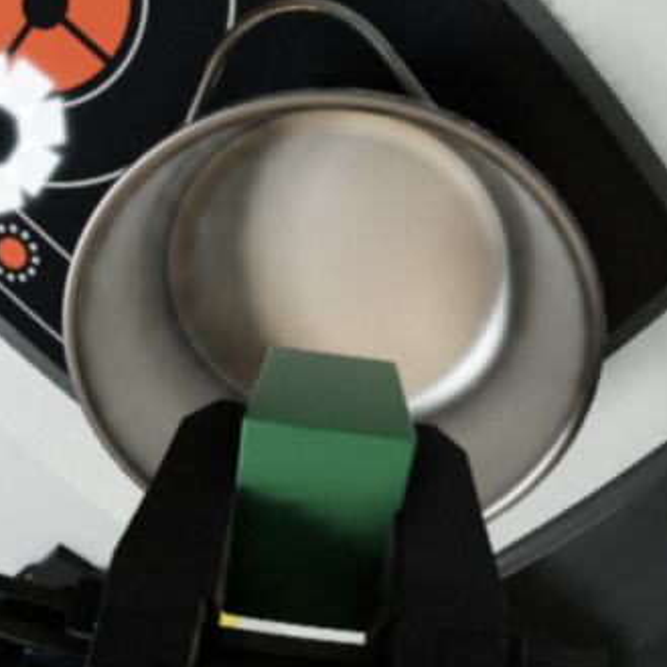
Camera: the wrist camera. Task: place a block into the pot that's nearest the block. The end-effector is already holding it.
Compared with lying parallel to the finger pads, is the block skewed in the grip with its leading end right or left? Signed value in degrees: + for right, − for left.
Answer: 0.1
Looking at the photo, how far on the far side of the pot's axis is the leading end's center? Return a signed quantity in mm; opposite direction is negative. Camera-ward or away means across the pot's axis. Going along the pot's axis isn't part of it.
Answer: 8.4
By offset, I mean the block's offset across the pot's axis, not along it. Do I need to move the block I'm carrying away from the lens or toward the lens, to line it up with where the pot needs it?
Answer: I need to move it toward the lens.
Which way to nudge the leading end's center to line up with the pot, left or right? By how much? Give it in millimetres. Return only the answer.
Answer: right, 0.6 mm
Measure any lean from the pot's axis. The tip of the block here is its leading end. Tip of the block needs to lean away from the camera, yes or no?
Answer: No
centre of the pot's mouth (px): (329, 379)
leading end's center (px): (320, 439)
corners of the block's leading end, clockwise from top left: (270, 344), (396, 361), (365, 522), (250, 507)
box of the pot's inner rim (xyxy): [73, 104, 592, 556]
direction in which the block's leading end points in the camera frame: [0.10, -0.18, 0.98]
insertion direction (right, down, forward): [0.12, -0.42, 0.90]
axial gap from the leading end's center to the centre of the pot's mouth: 10.2 mm
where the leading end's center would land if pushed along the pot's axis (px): (323, 410)
